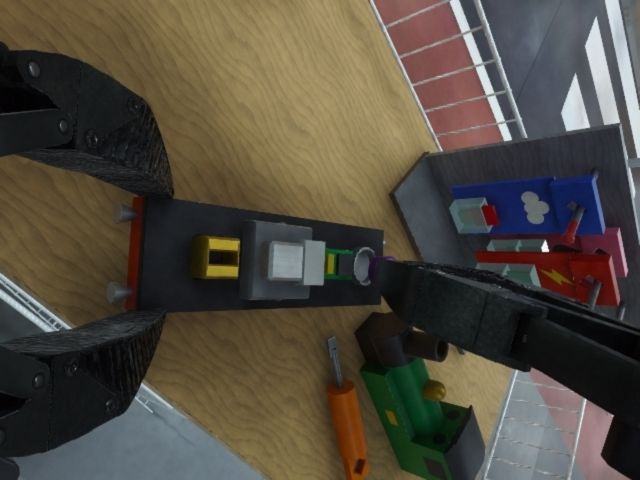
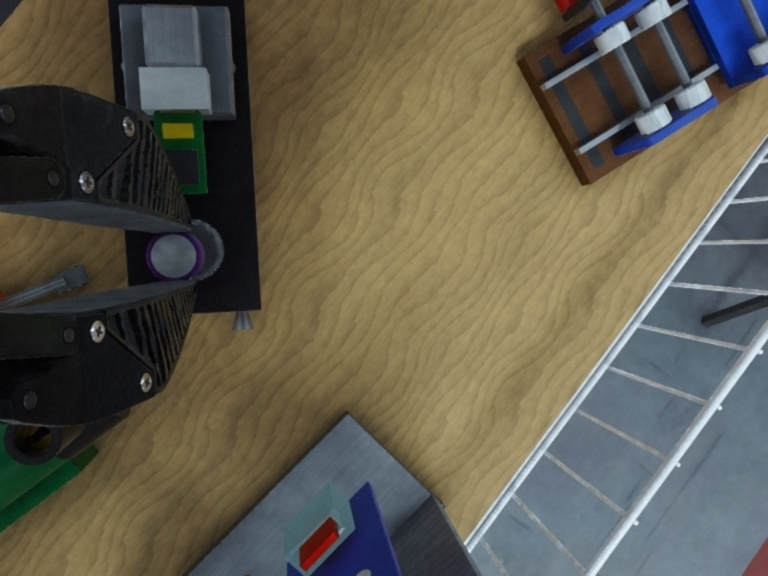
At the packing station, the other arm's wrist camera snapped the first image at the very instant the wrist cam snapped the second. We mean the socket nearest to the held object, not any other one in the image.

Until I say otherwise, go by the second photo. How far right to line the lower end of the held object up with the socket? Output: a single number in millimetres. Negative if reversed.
2.7
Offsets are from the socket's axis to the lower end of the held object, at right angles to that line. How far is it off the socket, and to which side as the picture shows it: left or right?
2.7 mm to the left
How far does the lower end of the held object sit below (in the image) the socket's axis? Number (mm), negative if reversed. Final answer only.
2.0
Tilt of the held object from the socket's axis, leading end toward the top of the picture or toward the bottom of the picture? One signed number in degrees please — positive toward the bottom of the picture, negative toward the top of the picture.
1
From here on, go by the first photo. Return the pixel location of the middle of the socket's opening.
(366,266)
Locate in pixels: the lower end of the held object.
(377,271)
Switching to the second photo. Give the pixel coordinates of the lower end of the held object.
(179,256)
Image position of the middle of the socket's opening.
(190,250)
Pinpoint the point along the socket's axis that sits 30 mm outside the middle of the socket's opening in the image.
(173,251)
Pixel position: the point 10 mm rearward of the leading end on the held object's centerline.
(173,256)
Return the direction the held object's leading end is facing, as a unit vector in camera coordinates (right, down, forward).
[-0.16, -0.05, 0.99]
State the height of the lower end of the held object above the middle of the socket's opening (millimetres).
6.8 mm
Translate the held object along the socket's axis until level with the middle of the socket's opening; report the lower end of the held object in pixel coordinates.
(182,255)
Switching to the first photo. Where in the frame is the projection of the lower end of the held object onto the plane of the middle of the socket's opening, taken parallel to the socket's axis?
(368,271)
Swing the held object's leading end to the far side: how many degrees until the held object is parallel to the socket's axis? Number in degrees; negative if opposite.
-1
